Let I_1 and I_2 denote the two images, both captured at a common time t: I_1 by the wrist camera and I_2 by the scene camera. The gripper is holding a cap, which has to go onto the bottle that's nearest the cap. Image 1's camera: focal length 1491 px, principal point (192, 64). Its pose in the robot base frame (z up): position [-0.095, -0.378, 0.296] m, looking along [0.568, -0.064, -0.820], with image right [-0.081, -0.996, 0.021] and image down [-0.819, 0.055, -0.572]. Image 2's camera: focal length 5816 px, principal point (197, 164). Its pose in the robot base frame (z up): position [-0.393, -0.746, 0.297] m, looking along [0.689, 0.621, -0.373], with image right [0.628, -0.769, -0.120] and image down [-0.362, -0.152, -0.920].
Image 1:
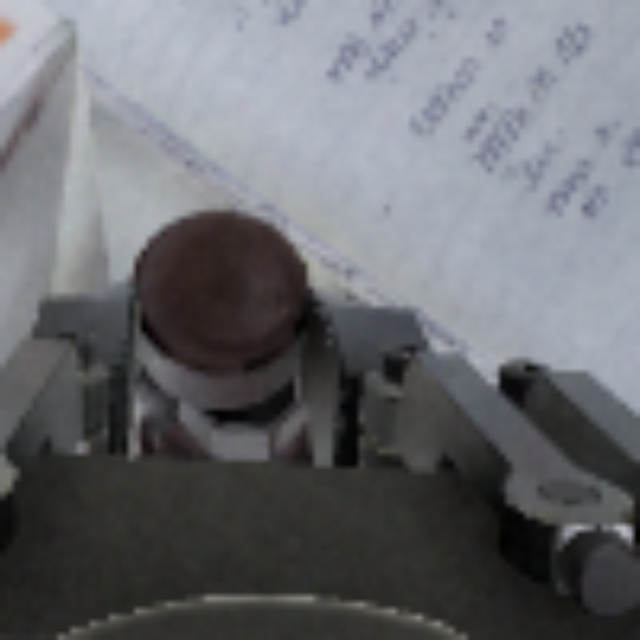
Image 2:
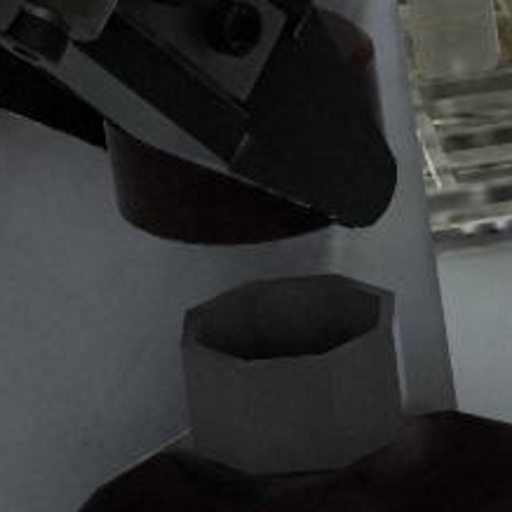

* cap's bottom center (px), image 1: (219, 328)
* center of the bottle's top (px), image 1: (246, 371)
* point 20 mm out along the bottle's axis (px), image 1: (252, 318)
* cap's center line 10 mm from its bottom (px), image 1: (222, 300)
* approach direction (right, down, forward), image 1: [-0.02, 0.57, 0.82]
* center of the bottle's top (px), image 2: (289, 319)
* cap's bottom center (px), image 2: (254, 192)
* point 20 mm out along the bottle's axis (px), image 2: (265, 132)
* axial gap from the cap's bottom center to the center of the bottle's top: 11.9 mm
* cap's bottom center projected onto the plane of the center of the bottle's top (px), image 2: (268, 302)
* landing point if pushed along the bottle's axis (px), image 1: (217, 359)
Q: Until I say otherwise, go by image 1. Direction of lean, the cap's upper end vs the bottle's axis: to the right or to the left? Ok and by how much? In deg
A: 0 deg
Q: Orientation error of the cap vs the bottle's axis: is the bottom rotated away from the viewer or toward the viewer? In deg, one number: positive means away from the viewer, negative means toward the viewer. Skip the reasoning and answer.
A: 0
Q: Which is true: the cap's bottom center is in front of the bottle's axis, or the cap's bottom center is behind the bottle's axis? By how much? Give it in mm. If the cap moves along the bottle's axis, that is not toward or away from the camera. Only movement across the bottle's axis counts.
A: 1.5 mm behind
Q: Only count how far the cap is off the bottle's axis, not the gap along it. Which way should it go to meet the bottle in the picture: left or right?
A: Right
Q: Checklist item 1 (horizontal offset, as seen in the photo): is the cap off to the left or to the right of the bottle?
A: Left
